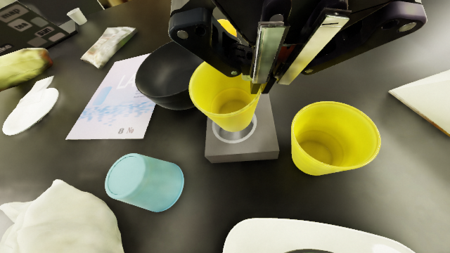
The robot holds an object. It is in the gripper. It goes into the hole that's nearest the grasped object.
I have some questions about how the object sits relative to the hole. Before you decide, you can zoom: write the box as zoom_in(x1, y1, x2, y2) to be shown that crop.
zoom_in(180, 60, 300, 180)
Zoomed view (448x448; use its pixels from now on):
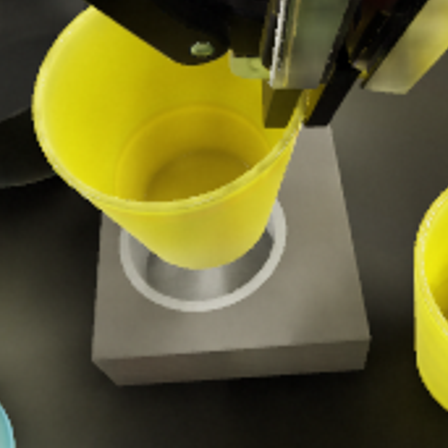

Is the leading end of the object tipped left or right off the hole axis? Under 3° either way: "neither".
neither

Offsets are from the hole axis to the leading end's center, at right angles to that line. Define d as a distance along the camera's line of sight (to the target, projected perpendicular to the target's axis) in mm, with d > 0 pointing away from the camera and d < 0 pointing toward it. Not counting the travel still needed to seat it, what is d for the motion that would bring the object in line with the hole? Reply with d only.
-2.9

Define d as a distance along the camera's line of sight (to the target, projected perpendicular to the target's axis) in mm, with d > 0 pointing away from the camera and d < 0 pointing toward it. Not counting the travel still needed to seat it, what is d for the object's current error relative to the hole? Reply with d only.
2.9

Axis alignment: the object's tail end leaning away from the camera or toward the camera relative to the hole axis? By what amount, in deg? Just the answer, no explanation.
Toward, 9°

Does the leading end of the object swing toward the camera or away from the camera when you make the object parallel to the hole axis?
Toward

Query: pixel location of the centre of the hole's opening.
x=200, y=233

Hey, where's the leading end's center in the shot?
x=202, y=207

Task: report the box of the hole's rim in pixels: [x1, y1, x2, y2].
[129, 173, 274, 300]

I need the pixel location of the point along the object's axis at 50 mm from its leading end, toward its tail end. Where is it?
x=184, y=143

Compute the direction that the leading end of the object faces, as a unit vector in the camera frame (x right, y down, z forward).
[0.18, 0.35, 0.92]

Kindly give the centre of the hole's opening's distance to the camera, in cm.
24.3 cm

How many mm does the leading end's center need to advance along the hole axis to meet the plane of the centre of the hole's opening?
14.1 mm

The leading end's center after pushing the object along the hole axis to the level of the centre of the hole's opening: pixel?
x=207, y=225
